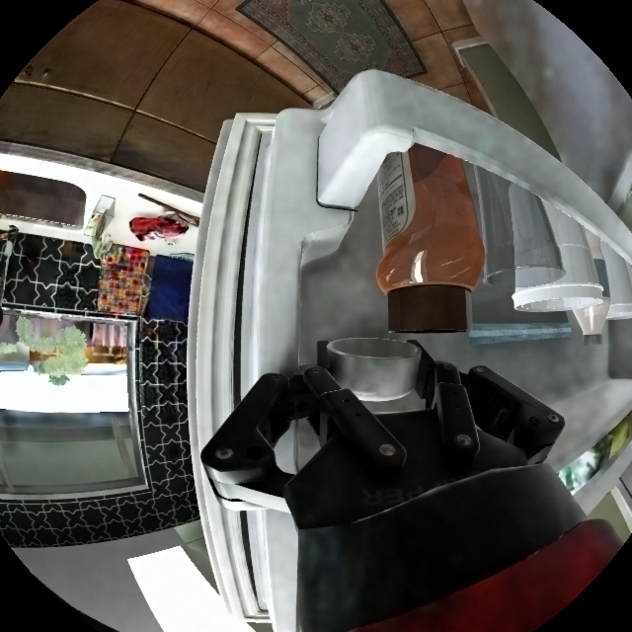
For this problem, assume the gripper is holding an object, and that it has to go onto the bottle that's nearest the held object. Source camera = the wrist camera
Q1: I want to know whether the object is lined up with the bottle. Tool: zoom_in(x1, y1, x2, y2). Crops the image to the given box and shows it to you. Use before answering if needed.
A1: zoom_in(240, 210, 560, 530)
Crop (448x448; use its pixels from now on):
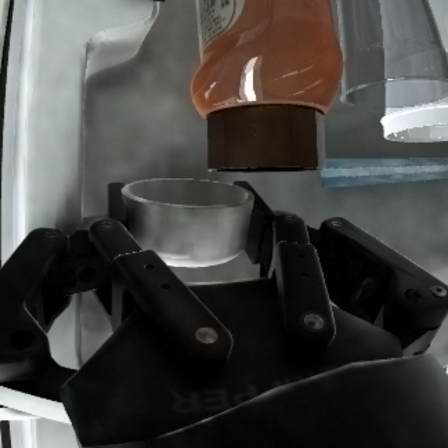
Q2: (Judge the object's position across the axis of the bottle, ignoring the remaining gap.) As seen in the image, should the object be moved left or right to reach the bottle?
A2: Right
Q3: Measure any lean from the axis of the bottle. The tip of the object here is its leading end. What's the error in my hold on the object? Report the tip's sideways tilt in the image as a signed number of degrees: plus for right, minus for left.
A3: 3°
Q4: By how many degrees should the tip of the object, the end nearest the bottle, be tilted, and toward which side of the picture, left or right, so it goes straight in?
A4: 3° to the left
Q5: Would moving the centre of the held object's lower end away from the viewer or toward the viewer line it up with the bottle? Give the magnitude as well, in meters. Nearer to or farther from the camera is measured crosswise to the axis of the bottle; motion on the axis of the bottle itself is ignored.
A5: Unclear from this view: probably between 0.0080 m toward and 0.0130 m away. A closer look or another angle would help.
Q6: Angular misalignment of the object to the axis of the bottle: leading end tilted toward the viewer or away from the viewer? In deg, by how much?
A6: 11 degrees toward
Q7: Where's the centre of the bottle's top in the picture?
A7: x=265, y=170
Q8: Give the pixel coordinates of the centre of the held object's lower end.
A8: x=188, y=190
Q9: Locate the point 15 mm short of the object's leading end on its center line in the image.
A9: x=185, y=225
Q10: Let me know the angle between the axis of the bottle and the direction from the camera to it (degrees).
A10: 88
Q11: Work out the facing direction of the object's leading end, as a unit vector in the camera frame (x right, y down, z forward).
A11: [0.02, -0.99, -0.10]
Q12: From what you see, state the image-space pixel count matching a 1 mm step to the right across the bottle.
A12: 2.5
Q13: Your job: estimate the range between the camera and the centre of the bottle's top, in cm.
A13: 14.9 cm
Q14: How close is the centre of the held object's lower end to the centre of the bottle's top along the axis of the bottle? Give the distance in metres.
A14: 0.0079 m
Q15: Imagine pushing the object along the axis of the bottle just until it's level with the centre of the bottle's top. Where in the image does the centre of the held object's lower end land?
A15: x=188, y=170
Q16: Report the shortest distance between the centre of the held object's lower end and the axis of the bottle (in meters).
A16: 0.0315
